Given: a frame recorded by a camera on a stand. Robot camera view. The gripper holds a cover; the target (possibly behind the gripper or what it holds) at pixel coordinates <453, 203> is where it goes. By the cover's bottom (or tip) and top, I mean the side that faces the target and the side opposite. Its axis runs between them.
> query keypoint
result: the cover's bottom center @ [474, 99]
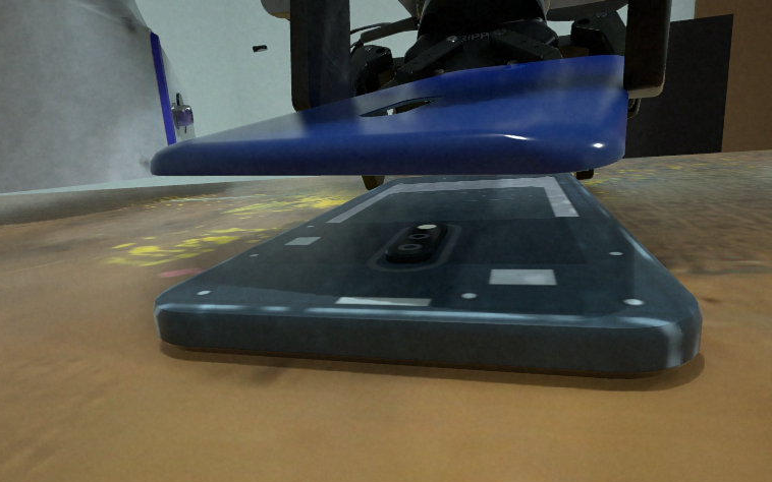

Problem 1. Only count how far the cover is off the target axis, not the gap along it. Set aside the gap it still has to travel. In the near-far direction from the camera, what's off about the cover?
It's too far from the camera.
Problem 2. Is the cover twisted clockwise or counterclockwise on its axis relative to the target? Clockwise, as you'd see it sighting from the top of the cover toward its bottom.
Clockwise
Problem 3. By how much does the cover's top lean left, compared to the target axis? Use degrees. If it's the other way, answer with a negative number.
1
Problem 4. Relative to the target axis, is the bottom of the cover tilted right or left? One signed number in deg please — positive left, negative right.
-1
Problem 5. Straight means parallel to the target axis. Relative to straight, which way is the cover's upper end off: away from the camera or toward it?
Its upper end is off toward the camera.
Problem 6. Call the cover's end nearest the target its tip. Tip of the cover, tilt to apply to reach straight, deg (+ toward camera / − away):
8°
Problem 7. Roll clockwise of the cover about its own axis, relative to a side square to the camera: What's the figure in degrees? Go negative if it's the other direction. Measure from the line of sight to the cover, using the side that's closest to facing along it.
16
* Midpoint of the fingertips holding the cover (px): [455, 143]
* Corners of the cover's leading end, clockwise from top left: [129, 176], [442, 82], [631, 64], [622, 175]
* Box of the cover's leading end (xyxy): [129, 64, 631, 176]
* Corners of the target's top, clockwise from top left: [115, 308], [393, 177], [568, 167], [740, 330]
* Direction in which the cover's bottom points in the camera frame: [0.12, 0.92, 0.37]
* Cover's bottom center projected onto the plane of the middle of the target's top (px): [477, 200]
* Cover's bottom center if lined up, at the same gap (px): [448, 101]
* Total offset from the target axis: 8 mm
